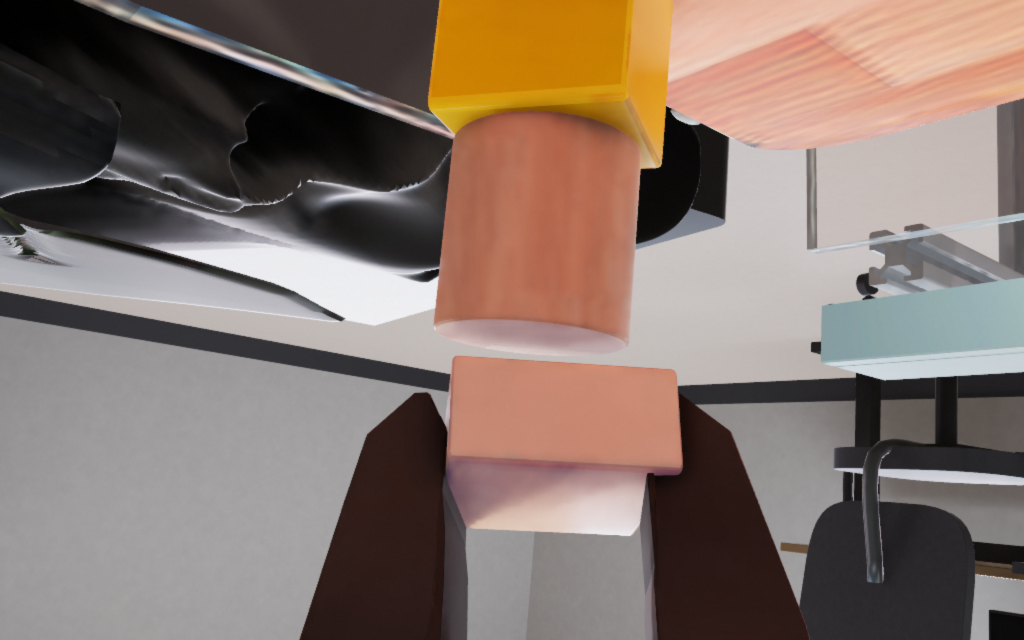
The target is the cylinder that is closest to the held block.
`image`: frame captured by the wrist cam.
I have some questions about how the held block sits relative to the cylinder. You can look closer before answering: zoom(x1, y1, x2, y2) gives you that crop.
zoom(330, 160, 810, 640)
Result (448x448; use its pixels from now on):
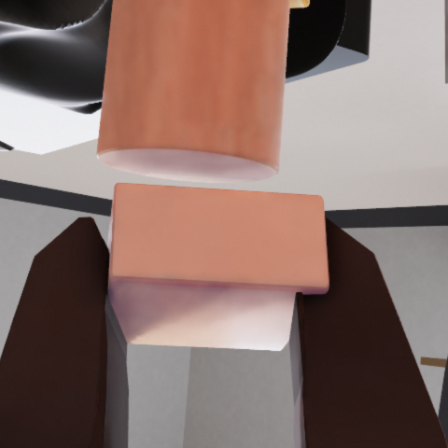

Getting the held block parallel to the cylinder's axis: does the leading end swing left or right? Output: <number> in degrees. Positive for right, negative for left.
4

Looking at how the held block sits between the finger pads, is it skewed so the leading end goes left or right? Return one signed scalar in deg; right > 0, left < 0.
1

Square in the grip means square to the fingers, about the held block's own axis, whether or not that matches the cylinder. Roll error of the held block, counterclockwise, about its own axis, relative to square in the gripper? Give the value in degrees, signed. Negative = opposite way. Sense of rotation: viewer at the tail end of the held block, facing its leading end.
-11

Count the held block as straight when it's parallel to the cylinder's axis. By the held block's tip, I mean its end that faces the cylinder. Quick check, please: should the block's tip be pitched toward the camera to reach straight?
Yes

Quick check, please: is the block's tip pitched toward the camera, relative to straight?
No

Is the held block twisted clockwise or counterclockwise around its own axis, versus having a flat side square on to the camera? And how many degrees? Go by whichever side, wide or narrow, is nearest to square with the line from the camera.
Clockwise, 8°
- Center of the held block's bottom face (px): (205, 228)
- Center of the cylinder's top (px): (187, 167)
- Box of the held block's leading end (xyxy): [105, 178, 324, 269]
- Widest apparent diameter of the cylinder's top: 183 px
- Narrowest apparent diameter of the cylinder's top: 31 px
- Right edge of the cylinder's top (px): (279, 175)
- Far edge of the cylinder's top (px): (187, 182)
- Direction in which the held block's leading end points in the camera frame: [0.02, -0.87, 0.50]
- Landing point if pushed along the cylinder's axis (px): (210, 169)
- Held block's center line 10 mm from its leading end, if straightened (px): (200, 293)
